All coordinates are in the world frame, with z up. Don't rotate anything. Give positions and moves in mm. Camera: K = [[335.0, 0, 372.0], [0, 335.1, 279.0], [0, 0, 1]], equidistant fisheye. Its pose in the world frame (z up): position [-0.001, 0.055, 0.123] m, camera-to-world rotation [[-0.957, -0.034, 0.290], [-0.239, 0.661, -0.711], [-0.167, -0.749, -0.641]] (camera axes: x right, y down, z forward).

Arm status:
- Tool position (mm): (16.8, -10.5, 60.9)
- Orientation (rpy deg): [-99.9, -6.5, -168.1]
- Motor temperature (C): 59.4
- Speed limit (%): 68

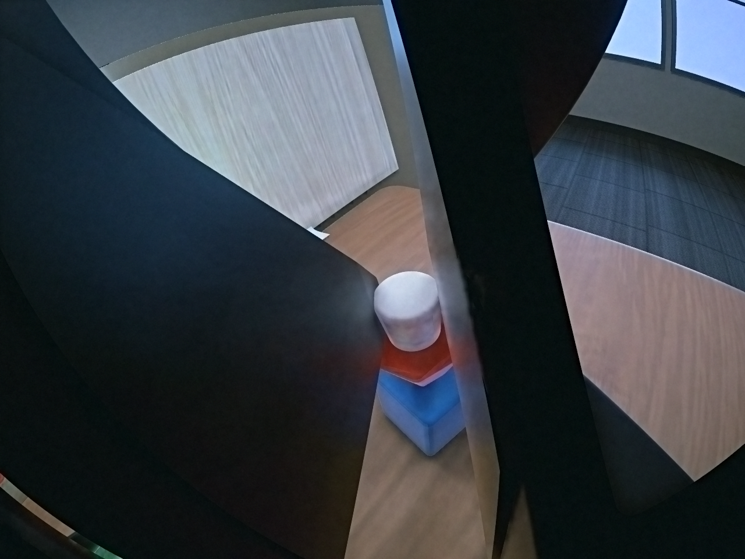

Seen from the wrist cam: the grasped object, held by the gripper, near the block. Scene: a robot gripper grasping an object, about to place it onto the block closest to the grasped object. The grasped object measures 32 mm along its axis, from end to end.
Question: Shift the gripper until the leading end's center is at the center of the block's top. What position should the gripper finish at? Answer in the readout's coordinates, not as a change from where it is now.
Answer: (14.3, -12.4, 56.7)
